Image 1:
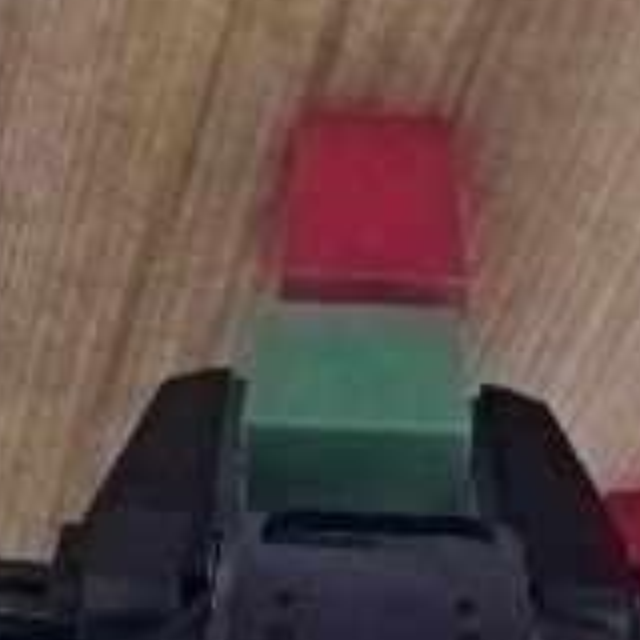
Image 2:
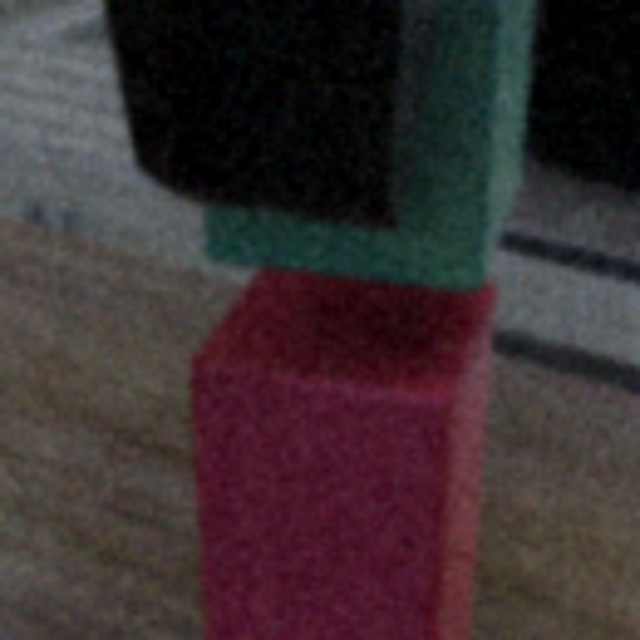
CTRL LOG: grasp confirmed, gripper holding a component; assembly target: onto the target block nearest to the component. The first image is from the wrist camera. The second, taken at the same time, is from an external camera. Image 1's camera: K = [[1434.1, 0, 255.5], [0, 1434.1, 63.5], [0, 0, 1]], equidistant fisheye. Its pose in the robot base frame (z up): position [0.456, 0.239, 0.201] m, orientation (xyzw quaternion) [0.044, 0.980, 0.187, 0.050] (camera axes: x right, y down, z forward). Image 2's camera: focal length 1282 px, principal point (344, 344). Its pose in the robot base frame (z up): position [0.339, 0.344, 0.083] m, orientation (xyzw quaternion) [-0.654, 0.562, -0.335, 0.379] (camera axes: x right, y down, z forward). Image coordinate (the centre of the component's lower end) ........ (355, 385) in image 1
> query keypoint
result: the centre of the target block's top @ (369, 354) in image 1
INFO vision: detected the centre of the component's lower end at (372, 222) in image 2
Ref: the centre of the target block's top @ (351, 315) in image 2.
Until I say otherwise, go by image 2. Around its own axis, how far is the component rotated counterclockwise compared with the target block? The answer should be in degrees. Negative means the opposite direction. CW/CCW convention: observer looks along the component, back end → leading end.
1
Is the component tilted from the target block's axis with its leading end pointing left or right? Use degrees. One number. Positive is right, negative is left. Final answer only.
0
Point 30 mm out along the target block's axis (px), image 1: (366, 473)
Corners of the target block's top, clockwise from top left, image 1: (277, 269), (470, 277), (455, 433), (274, 425)
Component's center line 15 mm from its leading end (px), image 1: (354, 446)
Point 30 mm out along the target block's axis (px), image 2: (356, 57)
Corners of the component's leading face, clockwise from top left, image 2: (283, 162), (521, 186), (482, 298), (202, 264)
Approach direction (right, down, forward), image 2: [-0.01, 0.87, 0.49]
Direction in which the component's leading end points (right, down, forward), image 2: [-0.01, 0.87, 0.50]
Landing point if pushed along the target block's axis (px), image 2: (370, 309)
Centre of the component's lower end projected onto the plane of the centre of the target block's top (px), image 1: (357, 345)
